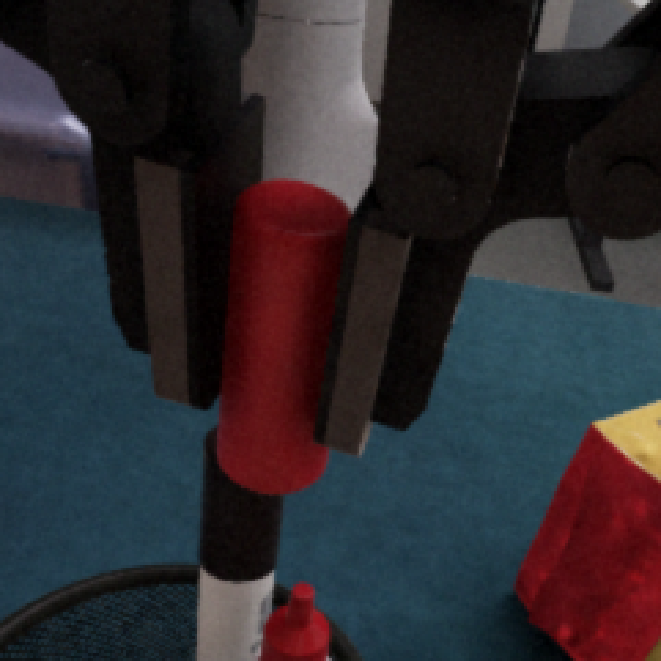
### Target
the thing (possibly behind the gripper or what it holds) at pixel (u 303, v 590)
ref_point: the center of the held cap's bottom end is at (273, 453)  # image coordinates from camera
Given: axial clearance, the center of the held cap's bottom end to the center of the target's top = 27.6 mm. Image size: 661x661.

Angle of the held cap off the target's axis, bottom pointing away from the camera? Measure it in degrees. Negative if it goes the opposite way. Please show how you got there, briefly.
If it were straight, the held cap would be seen about 52° from end-on
It's seen about 43° from end-on
Its tail end leans 52 - 43 = 9° towards the camera, so its bottom points away from the camera
Answer: 9
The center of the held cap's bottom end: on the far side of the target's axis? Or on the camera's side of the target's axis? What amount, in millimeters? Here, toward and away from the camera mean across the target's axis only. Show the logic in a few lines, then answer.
Bottom at (273, 453), target at (303, 590)
Gap along the axis ≈ 27.6 mm
Pushed straight on, it lands at (267, 572)
Its miss has a component of 15.8 px away from the camera
Scale that way ≈ 4.07 px/mm
Offset = 15.8 / 4.07 = 3.9 mm
Answer: 3.9 mm to the far side
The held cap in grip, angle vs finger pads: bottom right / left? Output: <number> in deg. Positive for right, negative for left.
0
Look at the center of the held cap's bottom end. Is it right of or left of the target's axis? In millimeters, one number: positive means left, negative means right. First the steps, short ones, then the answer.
Bottom at (273, 453), target at (303, 590)
Gap along the axis ≈ 27.6 mm
Pushed straight on, it lands at (267, 572)
Its miss has a component of 37.1 px left
Scale that way ≈ 5.61 px/mm
Offset = 37.1 / 5.61 = 6.6 mm
Answer: 6.6
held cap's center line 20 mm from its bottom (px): (282, 357)
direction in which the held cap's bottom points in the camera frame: [-0.21, 0.65, 0.73]
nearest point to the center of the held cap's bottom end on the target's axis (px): (314, 471)
